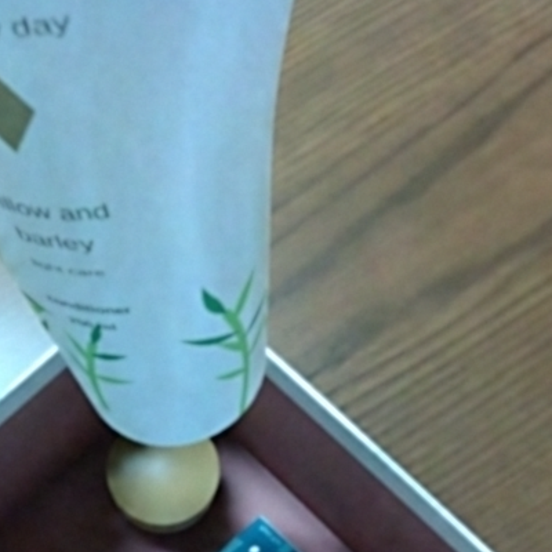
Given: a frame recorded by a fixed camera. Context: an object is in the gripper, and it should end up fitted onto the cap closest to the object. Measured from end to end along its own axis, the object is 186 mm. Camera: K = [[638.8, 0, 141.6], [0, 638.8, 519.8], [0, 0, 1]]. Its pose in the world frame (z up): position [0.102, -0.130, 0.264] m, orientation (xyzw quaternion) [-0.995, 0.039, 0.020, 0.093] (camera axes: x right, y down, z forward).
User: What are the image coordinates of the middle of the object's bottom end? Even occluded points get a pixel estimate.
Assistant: (174, 364)
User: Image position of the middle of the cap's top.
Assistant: (162, 469)
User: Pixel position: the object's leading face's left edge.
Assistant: (88, 375)
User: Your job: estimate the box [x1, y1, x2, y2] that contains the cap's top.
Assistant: [106, 414, 219, 524]
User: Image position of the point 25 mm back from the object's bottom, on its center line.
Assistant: (156, 310)
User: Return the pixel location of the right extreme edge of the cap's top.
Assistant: (220, 467)
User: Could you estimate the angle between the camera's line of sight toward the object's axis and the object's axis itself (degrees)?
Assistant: 31
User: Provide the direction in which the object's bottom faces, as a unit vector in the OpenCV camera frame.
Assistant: [0.22, 0.28, 0.93]
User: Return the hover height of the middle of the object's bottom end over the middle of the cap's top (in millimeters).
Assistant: 95
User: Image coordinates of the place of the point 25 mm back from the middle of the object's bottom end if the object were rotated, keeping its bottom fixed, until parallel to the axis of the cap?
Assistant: (175, 319)
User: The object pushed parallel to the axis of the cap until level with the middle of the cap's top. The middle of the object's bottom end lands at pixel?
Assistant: (174, 460)
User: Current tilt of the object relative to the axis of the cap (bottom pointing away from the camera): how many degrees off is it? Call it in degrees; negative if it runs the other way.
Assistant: -6
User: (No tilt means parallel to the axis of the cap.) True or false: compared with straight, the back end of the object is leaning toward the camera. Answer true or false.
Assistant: false
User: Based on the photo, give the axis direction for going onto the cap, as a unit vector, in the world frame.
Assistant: [0.00, 0.00, -1.00]
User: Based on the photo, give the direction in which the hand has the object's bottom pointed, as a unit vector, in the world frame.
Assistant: [0.17, -0.11, -0.98]
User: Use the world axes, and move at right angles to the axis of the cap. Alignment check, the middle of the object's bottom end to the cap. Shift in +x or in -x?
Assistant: -x
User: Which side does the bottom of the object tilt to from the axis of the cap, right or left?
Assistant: right
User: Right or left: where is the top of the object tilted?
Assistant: left
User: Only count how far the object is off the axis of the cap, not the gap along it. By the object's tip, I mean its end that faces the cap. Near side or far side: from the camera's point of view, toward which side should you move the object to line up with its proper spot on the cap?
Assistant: Near side
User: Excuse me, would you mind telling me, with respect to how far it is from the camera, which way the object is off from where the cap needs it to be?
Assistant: Too far from the camera
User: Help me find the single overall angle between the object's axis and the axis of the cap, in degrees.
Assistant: 12
